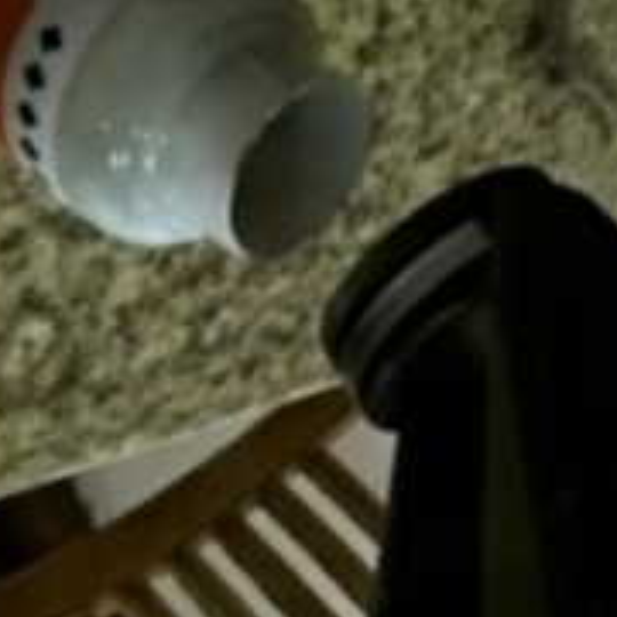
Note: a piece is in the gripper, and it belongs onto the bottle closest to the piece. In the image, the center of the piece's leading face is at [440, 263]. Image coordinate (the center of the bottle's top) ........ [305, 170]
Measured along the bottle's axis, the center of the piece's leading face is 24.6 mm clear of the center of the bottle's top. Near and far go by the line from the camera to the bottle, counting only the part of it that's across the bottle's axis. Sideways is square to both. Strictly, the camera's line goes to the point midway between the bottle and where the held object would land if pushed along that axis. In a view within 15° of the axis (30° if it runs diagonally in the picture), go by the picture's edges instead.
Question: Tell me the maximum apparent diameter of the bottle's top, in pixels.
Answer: 213 px
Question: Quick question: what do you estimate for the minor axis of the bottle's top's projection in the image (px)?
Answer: 118 px
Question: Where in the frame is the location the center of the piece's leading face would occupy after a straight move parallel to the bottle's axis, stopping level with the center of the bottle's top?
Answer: [319, 184]
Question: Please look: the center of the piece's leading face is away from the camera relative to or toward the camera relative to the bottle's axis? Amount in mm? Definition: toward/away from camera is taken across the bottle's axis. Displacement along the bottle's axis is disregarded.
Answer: Away, 5.5 mm
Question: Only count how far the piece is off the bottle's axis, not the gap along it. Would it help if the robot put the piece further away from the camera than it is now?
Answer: No
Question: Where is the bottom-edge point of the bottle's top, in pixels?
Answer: [244, 262]
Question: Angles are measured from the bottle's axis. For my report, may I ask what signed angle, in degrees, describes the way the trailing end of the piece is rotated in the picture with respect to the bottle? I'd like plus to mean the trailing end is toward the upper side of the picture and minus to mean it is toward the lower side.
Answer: -19°
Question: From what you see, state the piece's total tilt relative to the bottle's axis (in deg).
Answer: 19°
